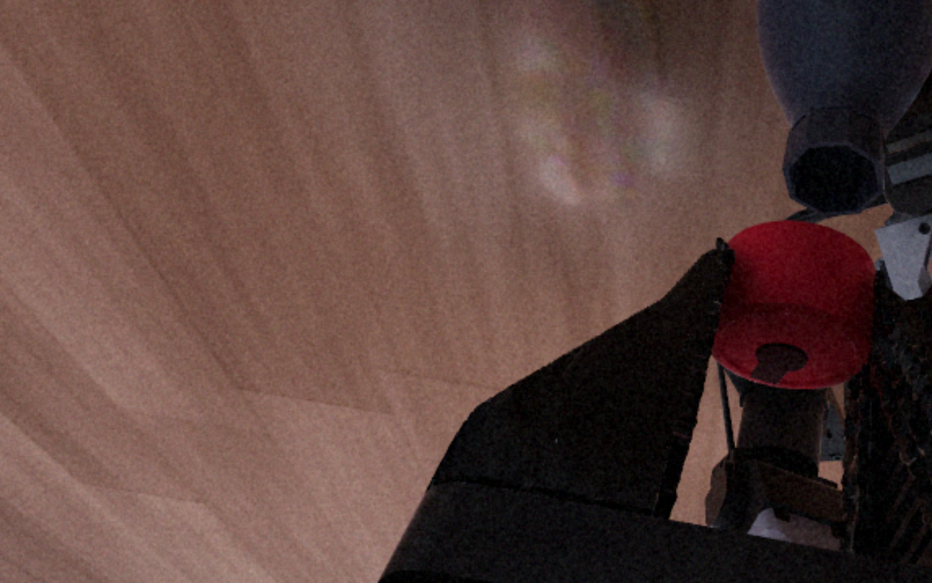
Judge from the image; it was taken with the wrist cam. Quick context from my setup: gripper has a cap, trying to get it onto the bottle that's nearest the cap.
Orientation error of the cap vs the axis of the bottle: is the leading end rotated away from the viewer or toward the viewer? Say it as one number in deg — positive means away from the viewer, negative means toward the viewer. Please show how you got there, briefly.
If it were straight, the cap would be seen about 48° from end-on
It's seen about 54° from end-on
Its back end leans 54 - 48 = 6° away from the viewer, so its leading end points toward the viewer
Answer: -6
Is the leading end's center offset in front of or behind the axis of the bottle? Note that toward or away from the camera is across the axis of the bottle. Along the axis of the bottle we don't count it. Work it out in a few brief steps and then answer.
Leading end at (797, 269), bottle at (833, 180)
Gap along the axis ≈ 40.6 mm
Pushed straight on, it lands at (814, 146)
Its miss has a component of 31.2 px toward the viewer
Scale that way ≈ 3.08 px/mm
Offset = 31.2 / 3.08 = 10.1 mm
Answer: in front
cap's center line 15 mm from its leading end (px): (789, 333)
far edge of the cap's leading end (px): (793, 312)
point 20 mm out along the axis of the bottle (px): (828, 235)
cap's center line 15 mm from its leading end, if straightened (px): (789, 328)
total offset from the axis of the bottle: 11.7 mm
